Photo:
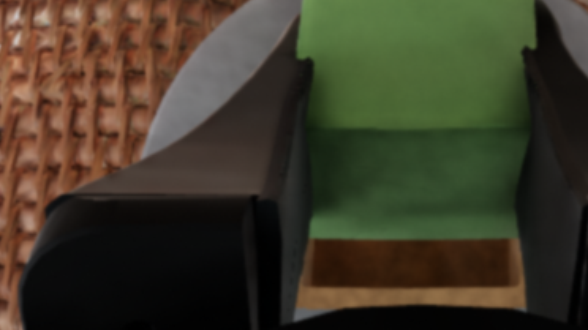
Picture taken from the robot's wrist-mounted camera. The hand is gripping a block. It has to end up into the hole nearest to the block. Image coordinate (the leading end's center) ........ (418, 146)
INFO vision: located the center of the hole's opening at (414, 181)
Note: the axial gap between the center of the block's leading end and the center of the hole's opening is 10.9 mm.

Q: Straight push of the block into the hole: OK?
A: Not yet. Swing the block's back end 10° to the near side, pivoting on its leading end. Move the block 2 mm to the near side. Then push it straight in.
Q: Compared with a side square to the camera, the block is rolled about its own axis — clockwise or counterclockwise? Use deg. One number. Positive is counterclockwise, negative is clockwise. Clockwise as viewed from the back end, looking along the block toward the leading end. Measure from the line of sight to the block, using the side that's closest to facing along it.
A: -1
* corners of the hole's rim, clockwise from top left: (315, 82), (516, 86), (521, 288), (301, 288)
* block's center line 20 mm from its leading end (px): (418, 79)
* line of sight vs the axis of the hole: 19°
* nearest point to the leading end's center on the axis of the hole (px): (415, 159)
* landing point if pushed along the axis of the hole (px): (417, 169)
